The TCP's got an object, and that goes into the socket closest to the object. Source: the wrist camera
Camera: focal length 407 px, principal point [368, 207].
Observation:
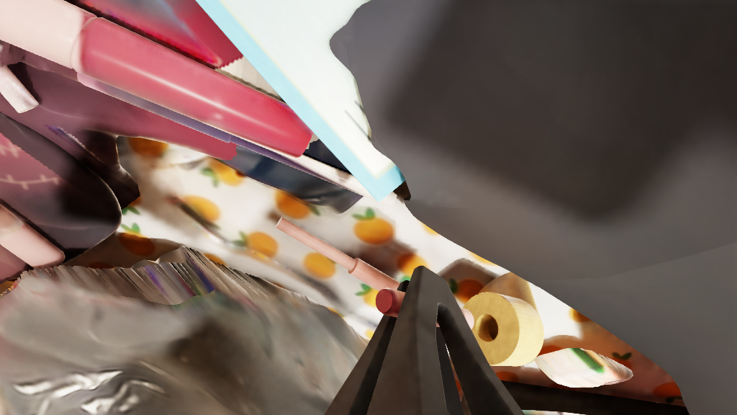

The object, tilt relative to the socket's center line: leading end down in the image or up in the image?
down

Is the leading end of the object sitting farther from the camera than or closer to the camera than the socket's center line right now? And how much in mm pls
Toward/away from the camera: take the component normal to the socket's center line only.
closer, 2.5 mm

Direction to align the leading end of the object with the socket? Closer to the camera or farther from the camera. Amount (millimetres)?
farther, 2.5 mm
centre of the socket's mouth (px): [486, 327]
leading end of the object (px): [464, 320]
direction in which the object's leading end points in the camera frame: [0.72, 0.32, 0.61]

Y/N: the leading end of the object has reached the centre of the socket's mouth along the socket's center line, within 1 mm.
no
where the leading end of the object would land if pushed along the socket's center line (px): [492, 324]
